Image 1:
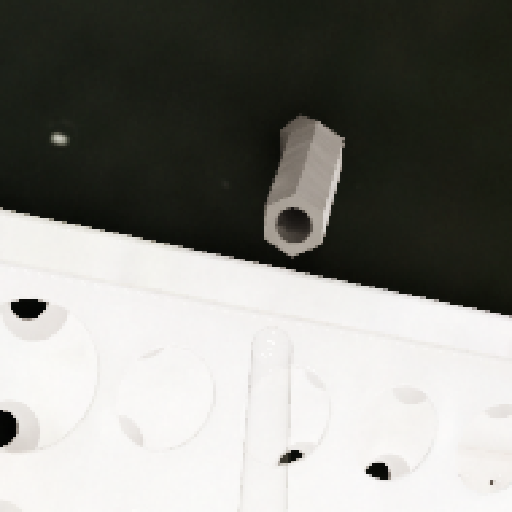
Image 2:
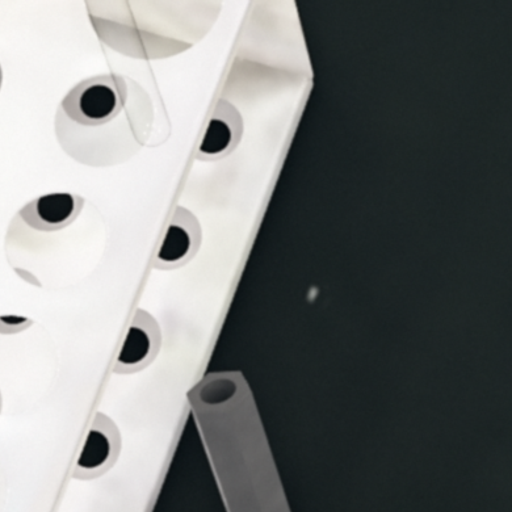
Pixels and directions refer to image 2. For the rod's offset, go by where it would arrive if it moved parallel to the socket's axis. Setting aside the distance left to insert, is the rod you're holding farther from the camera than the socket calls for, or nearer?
Nearer

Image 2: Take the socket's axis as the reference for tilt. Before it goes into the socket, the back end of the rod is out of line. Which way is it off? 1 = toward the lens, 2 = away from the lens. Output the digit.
1

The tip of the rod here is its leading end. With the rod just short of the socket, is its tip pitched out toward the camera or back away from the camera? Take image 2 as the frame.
Back away from the camera

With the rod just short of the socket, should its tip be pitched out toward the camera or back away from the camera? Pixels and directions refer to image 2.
Out toward the camera

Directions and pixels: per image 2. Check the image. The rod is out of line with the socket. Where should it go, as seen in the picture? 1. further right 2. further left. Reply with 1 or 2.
2

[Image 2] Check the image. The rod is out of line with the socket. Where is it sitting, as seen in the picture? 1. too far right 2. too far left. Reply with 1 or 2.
1

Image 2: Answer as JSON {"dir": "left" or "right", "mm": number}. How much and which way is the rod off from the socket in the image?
{"dir": "right", "mm": 4.4}
